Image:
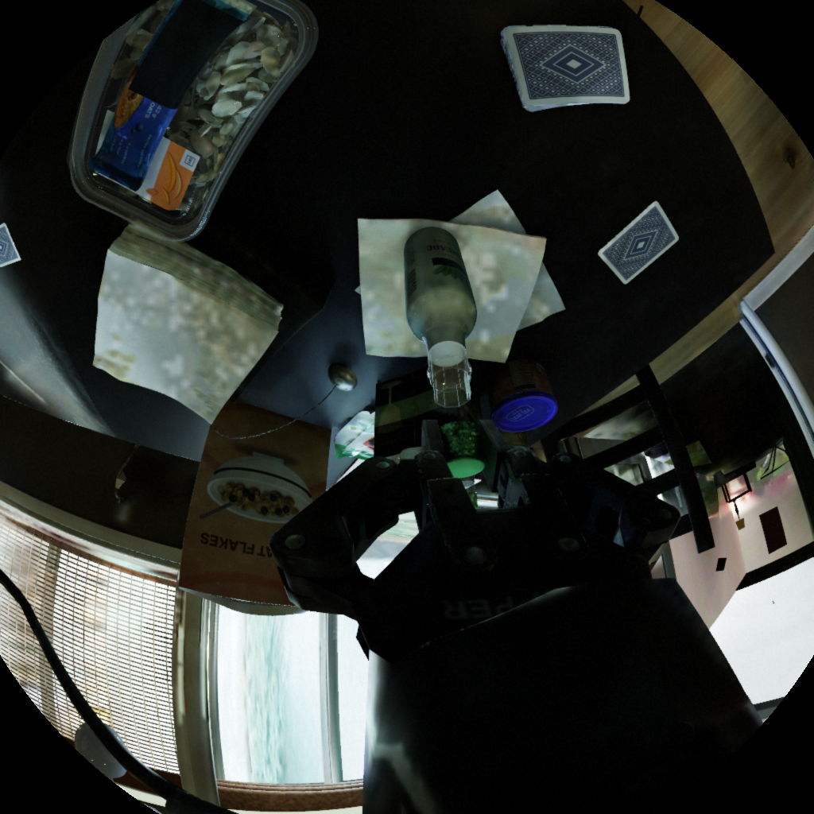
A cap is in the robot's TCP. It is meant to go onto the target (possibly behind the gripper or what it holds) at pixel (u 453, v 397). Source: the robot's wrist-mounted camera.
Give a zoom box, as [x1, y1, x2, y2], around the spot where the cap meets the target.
[390, 360, 530, 500]
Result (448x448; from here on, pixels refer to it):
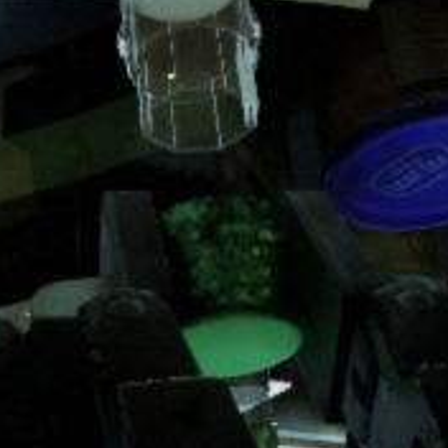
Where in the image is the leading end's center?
(215, 236)
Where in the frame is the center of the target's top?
(200, 120)
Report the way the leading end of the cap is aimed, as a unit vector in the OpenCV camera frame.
[-0.04, -0.81, 0.58]
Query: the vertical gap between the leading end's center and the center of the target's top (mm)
20.8
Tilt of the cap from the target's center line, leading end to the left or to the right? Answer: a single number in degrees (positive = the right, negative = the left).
-2
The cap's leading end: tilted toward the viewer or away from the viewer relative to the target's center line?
away
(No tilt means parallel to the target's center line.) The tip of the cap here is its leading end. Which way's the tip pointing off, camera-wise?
Away from the camera.
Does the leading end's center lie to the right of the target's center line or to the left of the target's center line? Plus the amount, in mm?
0.2 mm right
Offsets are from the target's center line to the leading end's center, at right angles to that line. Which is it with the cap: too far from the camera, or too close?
Too far from the camera, 3.0 mm.
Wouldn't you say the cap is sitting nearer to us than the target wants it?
No
